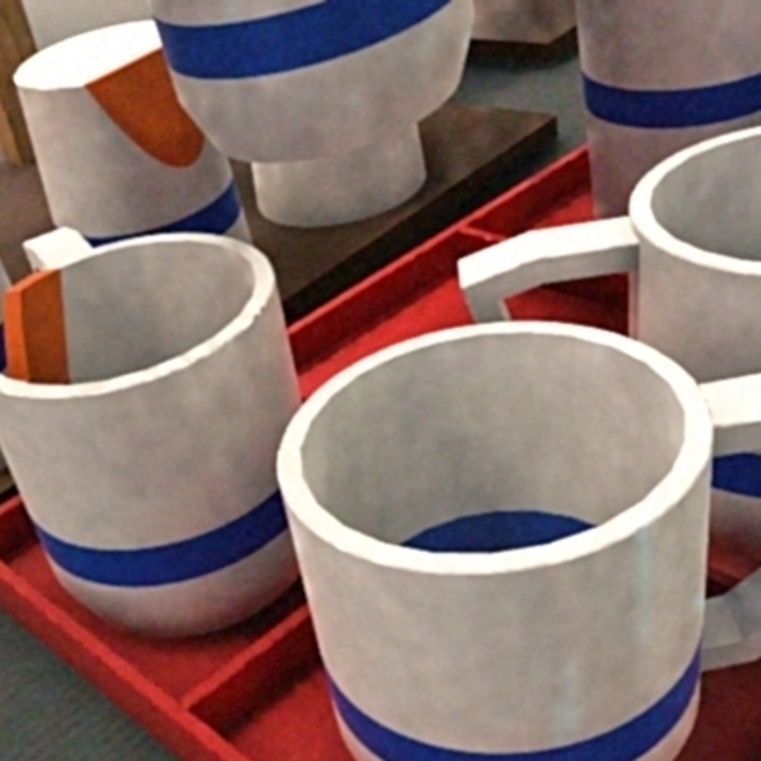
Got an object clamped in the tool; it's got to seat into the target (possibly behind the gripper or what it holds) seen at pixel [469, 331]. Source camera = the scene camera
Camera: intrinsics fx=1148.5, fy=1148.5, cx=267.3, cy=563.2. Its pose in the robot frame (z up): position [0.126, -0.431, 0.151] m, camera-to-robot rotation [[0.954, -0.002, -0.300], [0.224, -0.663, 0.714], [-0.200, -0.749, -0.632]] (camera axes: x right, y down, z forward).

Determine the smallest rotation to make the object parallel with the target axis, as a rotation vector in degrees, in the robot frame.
[-2, 3, 0]
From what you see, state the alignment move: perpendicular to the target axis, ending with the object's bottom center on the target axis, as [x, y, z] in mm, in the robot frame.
[18.4, 17.8, 0.0]
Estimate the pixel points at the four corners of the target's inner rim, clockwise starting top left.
(243, 362), (457, 230), (712, 296), (485, 468)
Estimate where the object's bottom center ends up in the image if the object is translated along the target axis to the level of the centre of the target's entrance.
(379, 377)
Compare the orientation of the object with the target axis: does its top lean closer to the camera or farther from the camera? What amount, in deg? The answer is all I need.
closer, 1°
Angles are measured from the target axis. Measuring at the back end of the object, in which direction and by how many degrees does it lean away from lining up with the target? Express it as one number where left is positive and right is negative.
+4°
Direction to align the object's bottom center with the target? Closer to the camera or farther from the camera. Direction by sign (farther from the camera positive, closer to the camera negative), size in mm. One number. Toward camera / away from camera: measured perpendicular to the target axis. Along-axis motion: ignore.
13.9
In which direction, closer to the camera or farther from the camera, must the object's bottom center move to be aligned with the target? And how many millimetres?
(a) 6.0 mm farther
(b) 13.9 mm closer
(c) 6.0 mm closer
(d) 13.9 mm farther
d
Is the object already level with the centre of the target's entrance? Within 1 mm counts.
no
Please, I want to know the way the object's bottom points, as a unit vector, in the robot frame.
[0.06, 0.03, -1.00]
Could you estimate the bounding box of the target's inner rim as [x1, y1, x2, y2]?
[243, 230, 712, 468]
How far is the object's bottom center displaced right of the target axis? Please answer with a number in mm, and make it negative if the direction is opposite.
-21.5
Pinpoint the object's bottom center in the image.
(334, 104)
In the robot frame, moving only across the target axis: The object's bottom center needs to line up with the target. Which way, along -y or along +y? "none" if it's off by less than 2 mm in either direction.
+y
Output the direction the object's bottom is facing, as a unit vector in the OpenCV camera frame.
[0.26, 0.72, 0.64]
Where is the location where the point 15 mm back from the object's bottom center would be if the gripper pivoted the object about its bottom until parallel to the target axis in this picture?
(320, 21)
